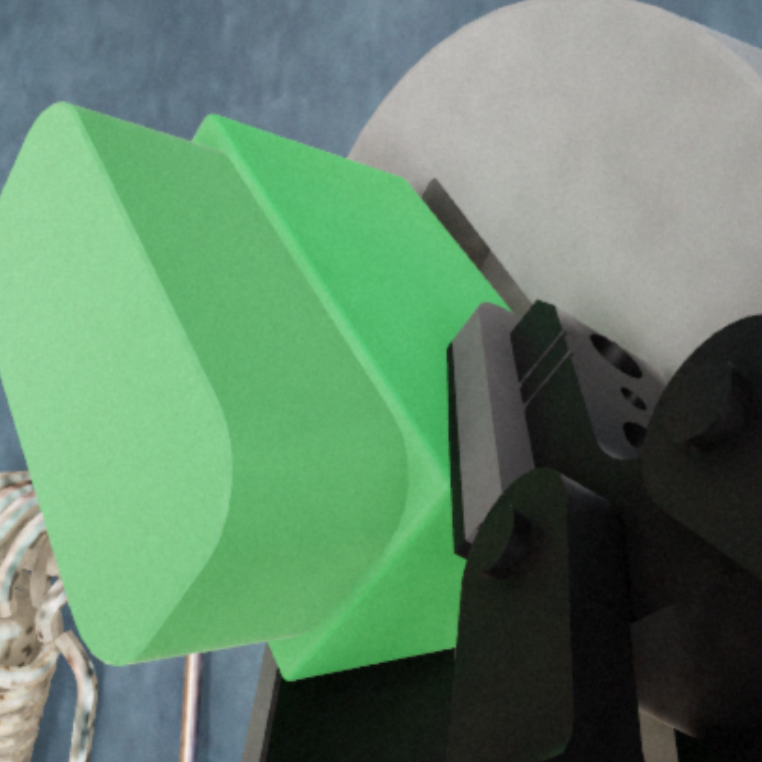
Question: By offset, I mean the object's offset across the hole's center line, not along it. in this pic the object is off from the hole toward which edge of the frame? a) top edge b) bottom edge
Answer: a
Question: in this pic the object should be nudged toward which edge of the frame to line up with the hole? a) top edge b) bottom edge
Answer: b
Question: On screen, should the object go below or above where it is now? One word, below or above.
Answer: below
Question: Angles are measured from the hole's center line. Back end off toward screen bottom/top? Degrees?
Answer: Toward screen top, 4°
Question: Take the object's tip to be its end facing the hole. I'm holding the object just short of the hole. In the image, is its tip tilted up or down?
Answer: Down
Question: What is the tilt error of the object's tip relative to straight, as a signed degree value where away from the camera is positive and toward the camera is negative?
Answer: +10°
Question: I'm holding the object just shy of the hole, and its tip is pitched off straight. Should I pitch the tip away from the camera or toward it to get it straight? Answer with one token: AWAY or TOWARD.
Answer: TOWARD
